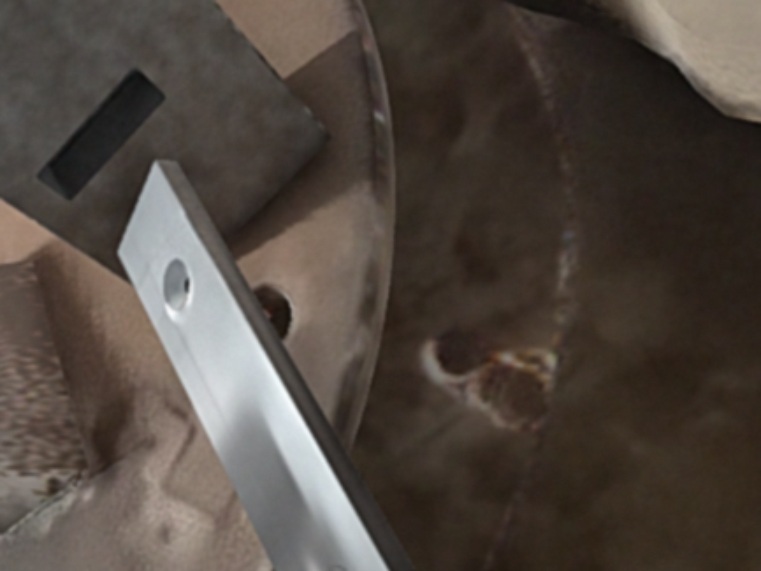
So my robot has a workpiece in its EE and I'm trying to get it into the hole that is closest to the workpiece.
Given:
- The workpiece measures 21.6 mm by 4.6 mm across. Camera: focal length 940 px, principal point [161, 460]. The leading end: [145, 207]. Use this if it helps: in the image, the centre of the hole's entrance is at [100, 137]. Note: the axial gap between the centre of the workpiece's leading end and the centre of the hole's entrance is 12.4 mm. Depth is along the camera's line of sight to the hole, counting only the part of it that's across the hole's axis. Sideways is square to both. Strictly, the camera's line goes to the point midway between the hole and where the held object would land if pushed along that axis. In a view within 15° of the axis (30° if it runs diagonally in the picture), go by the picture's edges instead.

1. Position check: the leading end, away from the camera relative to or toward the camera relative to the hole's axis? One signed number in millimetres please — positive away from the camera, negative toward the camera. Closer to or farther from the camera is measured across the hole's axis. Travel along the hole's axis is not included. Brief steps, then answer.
Leading end at [145, 207], hole at [100, 137]
Gap along the axis ≈ 12.4 mm
Pushed straight in, it lands at [120, 170]
Its miss has a component of 39.0 px away from the camera
Scale that way ≈ 4.29 px/mm
Offset = 39.0 / 4.29 = 9.1 mm
Answer: 9.1
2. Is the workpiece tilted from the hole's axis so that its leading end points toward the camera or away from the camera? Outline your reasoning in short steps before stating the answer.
Leading end at [145, 207]
50 mm back along its center line: [254, 411]
If it were straight, that would be at [268, 391]
The difference has a component of 9.3 px away from the camera
At about 3.56 px/mm, that's 9.3 / 3.56 = 2.6 mm
Its rear end leans asin(2.6 / 50) = 3° that way, so its leading end points toward the camera
Answer: toward
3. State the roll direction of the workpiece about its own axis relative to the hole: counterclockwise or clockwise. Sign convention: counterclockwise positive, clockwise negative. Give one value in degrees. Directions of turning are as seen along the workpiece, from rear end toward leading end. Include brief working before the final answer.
Across its leading end, its midline runs from [134, 206] to [156, 208]
Matched to the hole, that would run from [138, 202] to [152, 213]
So it's rolled about 30° counterclockwise
Answer: 30
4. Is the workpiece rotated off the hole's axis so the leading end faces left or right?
right
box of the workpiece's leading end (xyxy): [116, 157, 177, 252]
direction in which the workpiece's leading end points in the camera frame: [-0.36, -0.78, 0.51]
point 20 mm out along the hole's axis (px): [142, 198]
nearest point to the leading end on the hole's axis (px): [125, 174]
